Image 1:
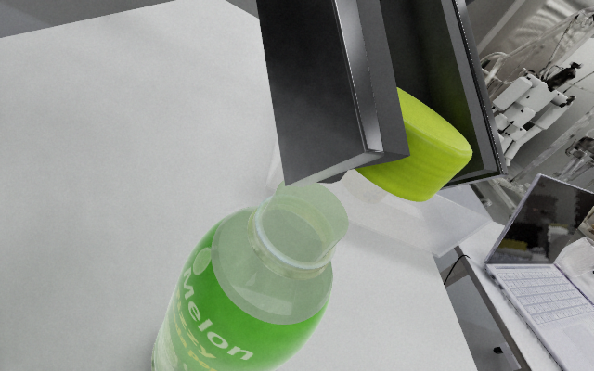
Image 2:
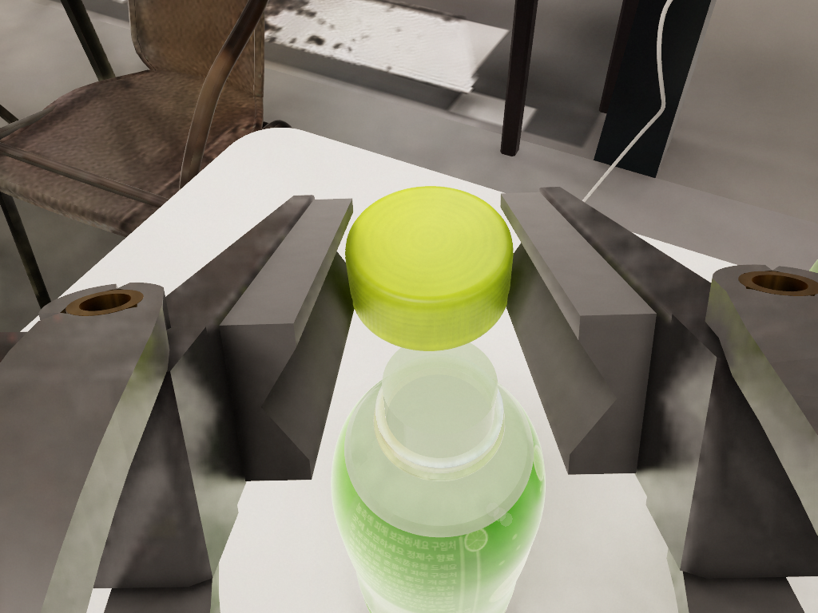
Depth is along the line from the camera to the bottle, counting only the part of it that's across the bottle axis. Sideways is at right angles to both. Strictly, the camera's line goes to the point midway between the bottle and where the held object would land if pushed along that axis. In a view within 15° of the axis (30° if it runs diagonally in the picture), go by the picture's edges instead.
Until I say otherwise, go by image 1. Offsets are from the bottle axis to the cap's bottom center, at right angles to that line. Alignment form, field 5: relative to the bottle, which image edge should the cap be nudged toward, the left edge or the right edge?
Left edge

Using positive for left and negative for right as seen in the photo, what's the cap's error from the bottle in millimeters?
-5.5 mm

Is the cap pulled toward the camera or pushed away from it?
pulled
